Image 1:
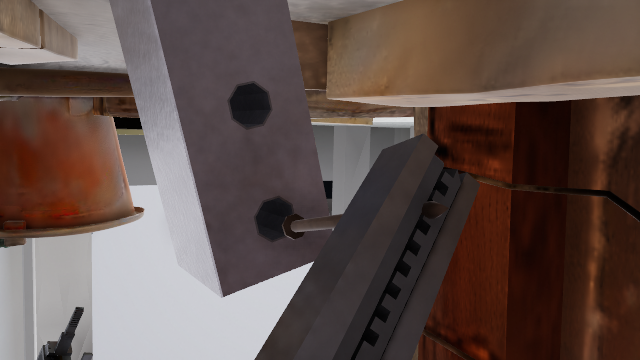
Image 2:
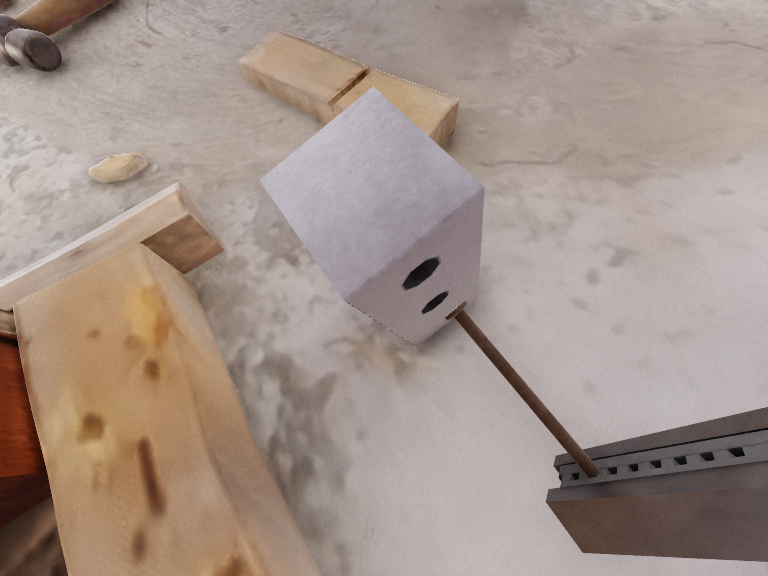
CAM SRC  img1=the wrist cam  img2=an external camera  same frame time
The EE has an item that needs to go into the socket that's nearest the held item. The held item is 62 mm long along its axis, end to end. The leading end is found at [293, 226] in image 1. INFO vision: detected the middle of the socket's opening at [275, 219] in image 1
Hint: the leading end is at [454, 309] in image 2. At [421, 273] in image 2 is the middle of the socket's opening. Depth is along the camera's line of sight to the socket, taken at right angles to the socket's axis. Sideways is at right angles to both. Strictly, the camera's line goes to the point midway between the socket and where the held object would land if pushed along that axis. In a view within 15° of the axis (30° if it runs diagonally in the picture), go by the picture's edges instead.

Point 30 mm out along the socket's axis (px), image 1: [332, 238]
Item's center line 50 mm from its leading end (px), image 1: [405, 213]
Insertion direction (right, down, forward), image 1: [-0.50, -0.08, 0.86]
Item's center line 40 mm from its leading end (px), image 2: [576, 452]
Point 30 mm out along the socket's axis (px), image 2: [506, 373]
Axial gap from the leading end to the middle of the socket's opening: 12 mm
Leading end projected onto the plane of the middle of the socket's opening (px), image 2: [423, 272]
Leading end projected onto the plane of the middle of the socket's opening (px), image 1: [273, 219]

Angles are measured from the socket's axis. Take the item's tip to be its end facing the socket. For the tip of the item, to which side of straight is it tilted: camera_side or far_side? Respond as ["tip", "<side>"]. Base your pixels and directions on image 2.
["tip", "camera_side"]
